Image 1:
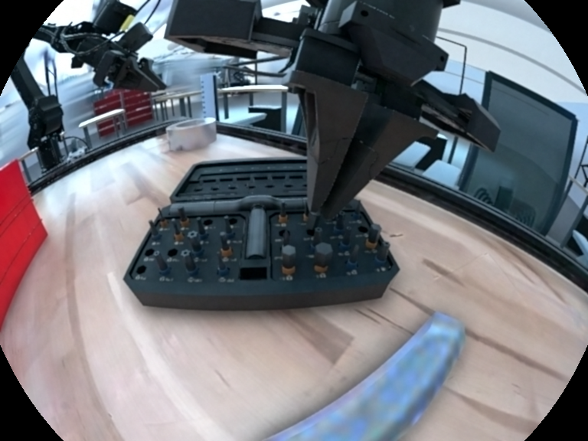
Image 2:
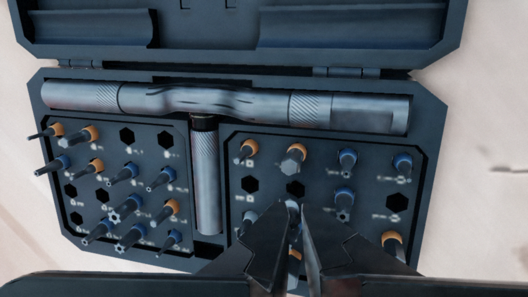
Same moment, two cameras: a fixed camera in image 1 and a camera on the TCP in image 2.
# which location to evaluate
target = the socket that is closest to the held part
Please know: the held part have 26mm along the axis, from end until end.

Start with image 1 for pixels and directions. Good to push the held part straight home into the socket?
Not yet. Swing the held part's rear end 11° left and 16° toward the camera, pivoting on its leading end. Shift the held part 1.2 mm right and 2.6 mm away from the camera. Then slide it straight in.
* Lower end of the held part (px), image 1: (310, 227)
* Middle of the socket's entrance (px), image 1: (312, 232)
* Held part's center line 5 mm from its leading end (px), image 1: (313, 220)
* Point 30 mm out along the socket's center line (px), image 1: (316, 191)
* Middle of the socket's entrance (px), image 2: (295, 190)
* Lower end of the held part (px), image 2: (288, 201)
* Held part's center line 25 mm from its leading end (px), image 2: (293, 225)
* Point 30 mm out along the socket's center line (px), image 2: (277, 234)
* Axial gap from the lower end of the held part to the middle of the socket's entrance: 5.4 mm
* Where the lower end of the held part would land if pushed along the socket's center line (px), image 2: (290, 194)
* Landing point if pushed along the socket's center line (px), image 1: (310, 234)

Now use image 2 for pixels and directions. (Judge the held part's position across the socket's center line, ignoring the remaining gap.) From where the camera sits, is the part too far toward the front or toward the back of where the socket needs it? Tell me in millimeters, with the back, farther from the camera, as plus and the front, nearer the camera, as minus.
+2.7 mm

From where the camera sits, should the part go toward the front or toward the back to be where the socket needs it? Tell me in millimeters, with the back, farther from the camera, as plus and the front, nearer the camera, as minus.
-2.7 mm
